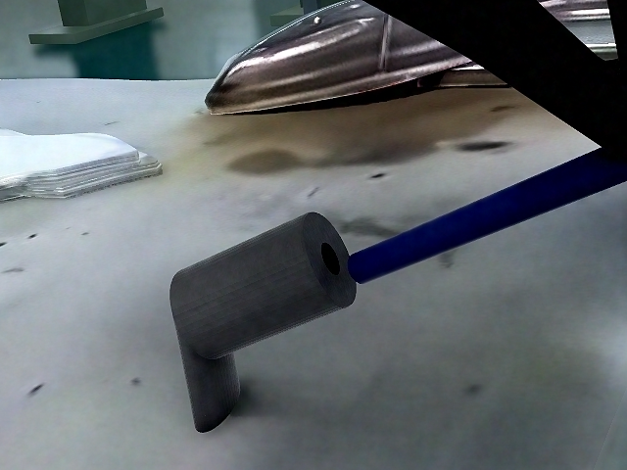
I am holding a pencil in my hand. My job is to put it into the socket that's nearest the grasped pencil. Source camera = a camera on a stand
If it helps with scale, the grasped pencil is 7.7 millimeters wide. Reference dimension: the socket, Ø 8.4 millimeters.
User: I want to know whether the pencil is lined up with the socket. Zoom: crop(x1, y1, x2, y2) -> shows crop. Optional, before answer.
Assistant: crop(280, 180, 460, 360)
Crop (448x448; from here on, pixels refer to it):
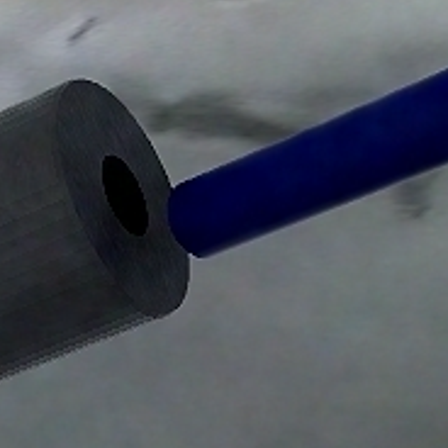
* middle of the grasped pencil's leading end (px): [181, 226]
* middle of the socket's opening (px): [125, 195]
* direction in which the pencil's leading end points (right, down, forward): [-0.67, 0.32, 0.67]
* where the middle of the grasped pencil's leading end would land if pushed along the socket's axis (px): [137, 244]

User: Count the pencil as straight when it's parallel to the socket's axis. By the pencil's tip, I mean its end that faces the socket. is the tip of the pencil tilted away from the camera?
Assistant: yes

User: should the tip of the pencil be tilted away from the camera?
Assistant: no

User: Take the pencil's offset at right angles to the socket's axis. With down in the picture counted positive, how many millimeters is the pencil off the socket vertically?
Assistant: 4.8 mm

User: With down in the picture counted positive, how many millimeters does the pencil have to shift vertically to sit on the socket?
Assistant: -4.8 mm

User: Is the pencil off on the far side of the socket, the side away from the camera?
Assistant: No

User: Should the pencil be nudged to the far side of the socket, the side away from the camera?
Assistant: Yes
